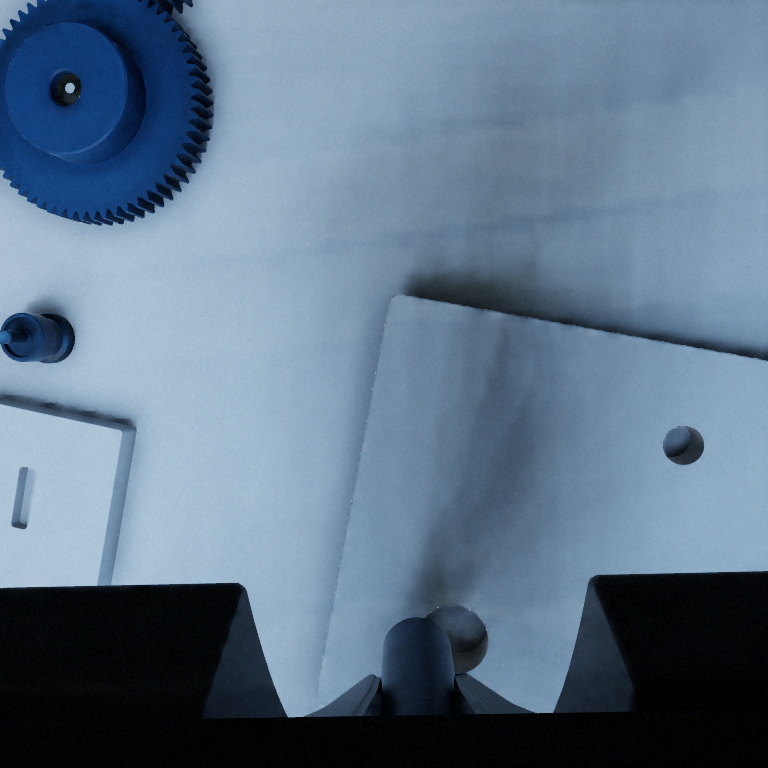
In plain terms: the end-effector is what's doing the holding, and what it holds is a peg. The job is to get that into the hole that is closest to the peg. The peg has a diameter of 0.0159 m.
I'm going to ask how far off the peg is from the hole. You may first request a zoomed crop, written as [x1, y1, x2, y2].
[300, 540, 510, 750]
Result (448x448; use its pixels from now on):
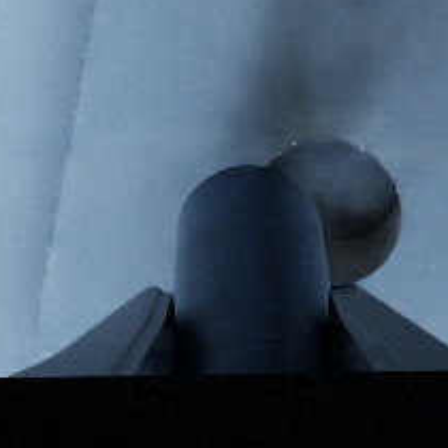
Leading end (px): (249, 235)
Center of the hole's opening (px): (326, 212)
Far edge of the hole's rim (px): (310, 282)
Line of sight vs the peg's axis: 22 deg
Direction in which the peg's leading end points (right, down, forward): [0.03, -0.05, 1.00]
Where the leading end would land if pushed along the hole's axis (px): (260, 197)
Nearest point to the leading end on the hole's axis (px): (319, 251)

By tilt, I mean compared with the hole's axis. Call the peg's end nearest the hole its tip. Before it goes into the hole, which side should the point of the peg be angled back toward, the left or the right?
It should be angled back toward the right.

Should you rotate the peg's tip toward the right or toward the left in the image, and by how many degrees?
Toward the right, 7°

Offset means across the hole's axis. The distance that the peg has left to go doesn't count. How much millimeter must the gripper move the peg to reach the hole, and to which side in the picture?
7.8 mm to the right

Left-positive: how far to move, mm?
-7.8 mm
